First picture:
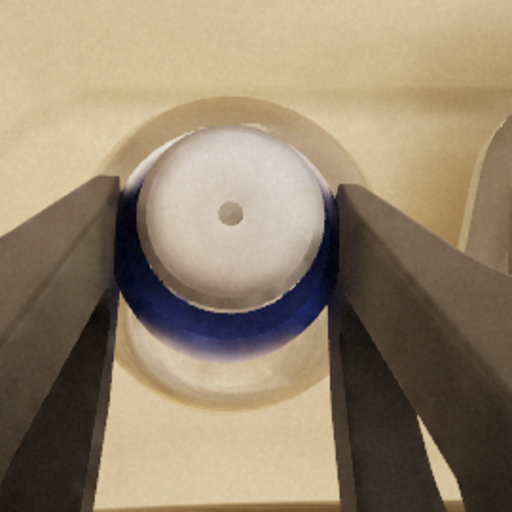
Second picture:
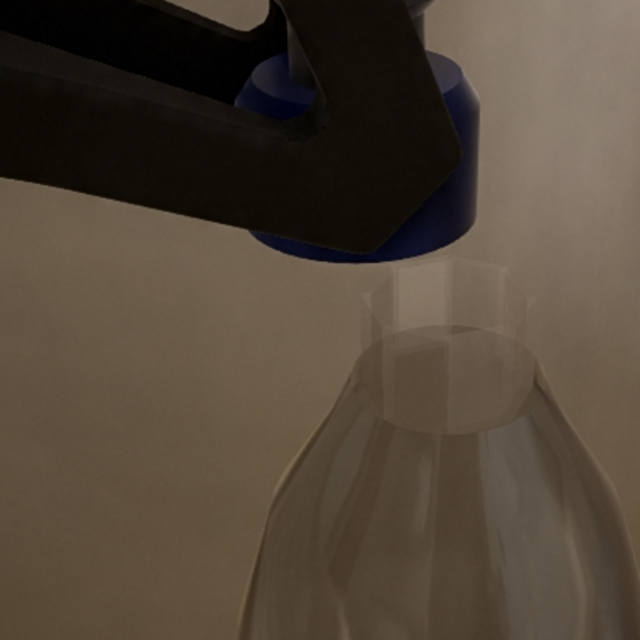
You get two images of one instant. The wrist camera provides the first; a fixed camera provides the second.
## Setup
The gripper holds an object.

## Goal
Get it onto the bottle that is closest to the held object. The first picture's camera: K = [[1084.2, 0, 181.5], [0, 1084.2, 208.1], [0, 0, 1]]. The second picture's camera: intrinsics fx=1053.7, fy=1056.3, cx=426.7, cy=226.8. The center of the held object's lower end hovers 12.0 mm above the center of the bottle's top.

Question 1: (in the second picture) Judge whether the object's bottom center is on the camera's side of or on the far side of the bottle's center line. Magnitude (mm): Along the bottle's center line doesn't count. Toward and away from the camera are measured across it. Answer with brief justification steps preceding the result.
Bottom at (360, 209), bottle at (449, 295)
Gap along the axis ≈ 12.0 mm
Pushed straight on, it lands at (363, 301)
Its miss has a component of 5.9 px towards the camera
Scale that way ≈ 4.15 px/mm
Offset = 5.9 / 4.15 = 1.4 mm
Answer: camera's side, 1.4 mm
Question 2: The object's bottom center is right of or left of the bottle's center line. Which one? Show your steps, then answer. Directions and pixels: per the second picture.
Bottom at (360, 209), bottle at (449, 295)
Gap along the axis ≈ 12.0 mm
Pushed straight on, it lands at (363, 301)
Its miss has a component of 86.1 px left
Scale that way ≈ 8.42 px/mm
Offset = 86.1 / 8.42 = 10.2 mm
Answer: left
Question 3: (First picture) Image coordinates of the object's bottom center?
(224, 256)
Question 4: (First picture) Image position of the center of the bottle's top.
(234, 194)
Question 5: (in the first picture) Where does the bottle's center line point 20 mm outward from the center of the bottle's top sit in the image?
(237, 161)
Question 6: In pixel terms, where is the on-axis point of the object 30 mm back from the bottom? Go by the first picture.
(230, 213)
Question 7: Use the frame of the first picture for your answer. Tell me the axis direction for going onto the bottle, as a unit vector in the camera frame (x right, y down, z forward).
[0.03, 0.18, 0.98]
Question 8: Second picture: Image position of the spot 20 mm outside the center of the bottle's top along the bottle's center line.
(451, 137)
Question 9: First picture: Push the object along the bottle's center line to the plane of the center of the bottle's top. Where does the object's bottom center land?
(223, 268)
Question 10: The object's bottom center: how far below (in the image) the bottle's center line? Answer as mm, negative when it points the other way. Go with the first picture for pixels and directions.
10.2
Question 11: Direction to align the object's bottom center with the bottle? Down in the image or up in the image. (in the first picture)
up
